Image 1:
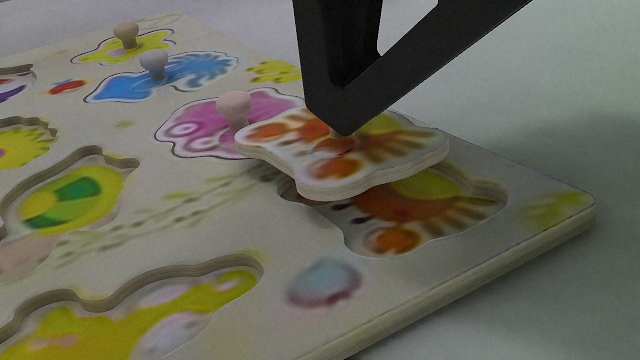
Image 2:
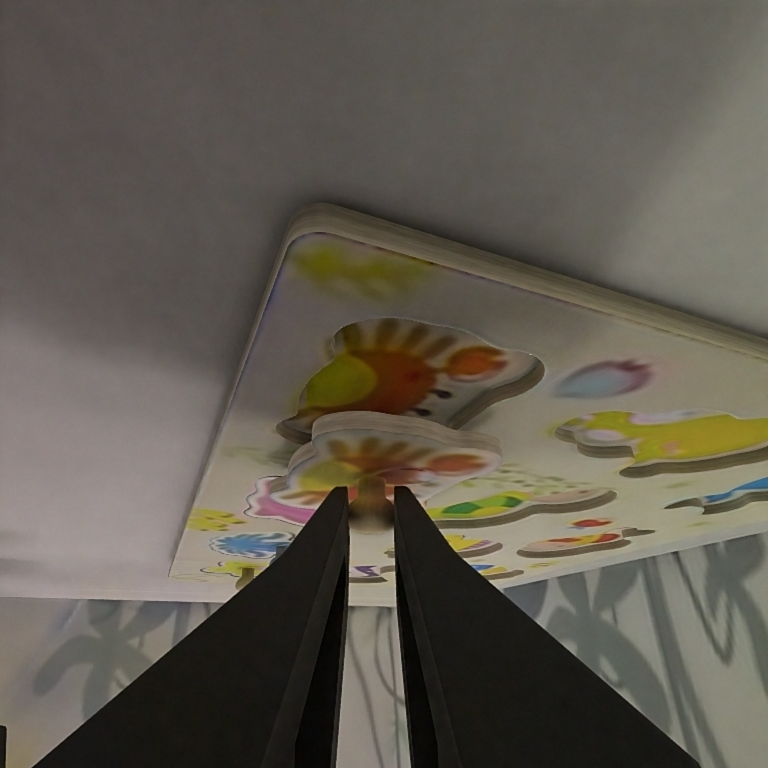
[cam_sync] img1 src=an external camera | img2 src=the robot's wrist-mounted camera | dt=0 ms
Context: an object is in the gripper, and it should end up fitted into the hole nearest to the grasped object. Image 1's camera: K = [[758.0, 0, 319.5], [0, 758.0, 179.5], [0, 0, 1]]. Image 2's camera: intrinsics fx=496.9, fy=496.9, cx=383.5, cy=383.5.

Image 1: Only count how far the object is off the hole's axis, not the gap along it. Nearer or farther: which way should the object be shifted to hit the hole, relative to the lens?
Nearer

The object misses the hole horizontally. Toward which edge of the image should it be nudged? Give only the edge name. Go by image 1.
right
